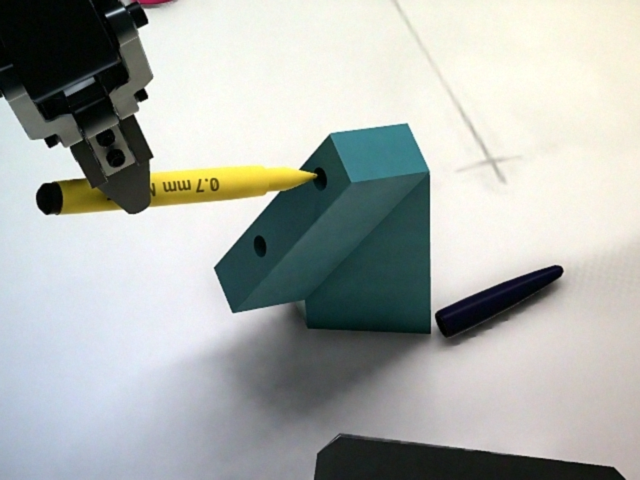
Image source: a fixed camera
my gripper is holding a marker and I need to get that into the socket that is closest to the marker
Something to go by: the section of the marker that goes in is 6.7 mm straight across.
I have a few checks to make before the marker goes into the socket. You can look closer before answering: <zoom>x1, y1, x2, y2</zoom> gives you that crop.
<zoom>220, 130, 350, 260</zoom>
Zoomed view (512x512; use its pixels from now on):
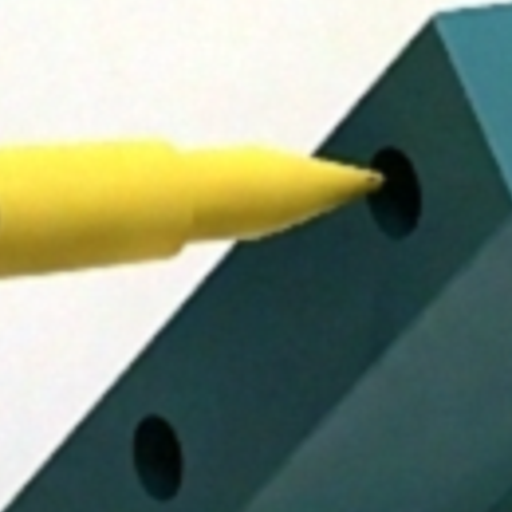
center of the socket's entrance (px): (393, 193)
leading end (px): (384, 180)
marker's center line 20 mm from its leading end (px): (181, 197)
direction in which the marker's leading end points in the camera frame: [0.83, -0.09, 0.55]
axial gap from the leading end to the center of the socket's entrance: 1.5 mm
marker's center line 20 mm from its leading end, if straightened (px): (186, 208)
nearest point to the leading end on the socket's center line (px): (379, 195)
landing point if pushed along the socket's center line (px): (399, 178)
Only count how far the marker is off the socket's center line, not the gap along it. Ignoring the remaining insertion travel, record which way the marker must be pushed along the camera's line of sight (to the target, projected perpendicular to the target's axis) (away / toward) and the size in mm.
Away, 1.1 mm
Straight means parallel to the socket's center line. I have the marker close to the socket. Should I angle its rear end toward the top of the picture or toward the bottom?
Bottom
